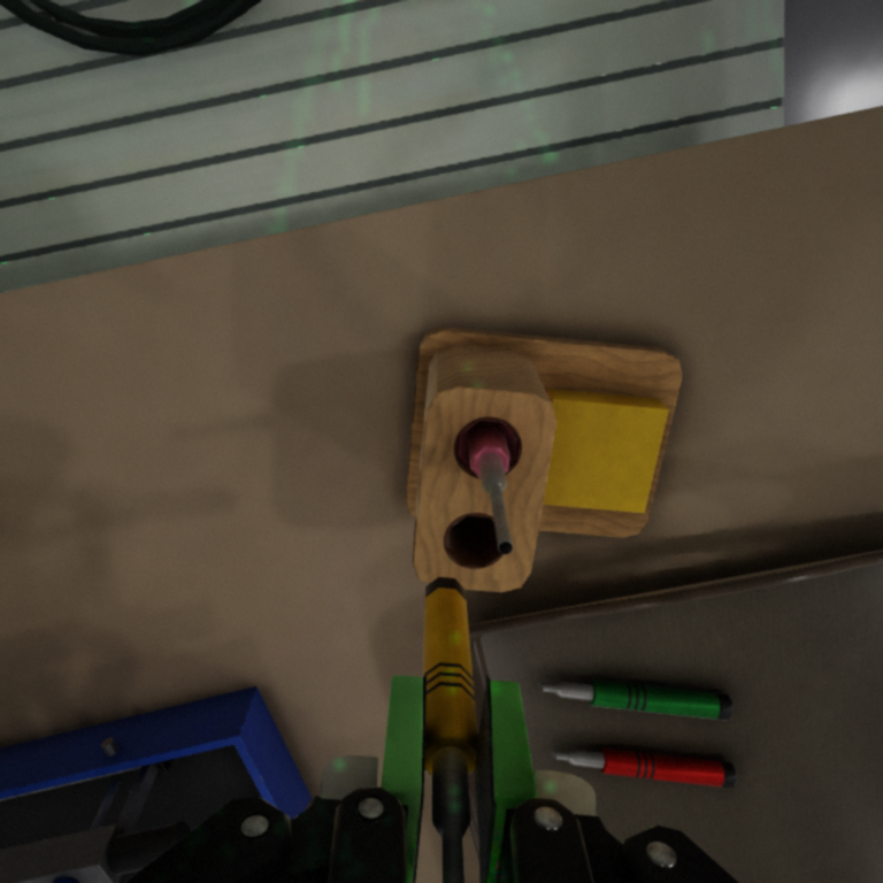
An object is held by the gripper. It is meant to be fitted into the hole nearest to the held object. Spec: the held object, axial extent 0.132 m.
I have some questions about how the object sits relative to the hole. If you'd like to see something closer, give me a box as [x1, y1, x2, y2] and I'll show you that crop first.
[330, 450, 590, 710]
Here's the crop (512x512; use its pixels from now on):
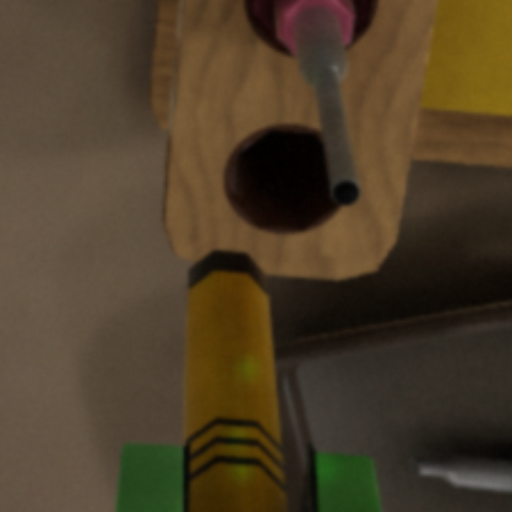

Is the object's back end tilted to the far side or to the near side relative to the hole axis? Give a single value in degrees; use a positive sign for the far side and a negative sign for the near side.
-5

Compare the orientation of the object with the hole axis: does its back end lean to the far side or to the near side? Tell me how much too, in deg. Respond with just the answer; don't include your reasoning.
Near side, 5 degrees

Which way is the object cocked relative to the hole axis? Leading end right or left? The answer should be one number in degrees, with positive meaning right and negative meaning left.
-1

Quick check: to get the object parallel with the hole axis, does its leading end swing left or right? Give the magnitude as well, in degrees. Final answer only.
Right, 1 degree
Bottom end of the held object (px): (226, 282)
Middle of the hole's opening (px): (286, 180)
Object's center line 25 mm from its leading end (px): (228, 366)
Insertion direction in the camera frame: [0.00, -0.37, 0.93]
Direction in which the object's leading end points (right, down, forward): [-0.01, -0.29, 0.96]
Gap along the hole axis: 33 mm
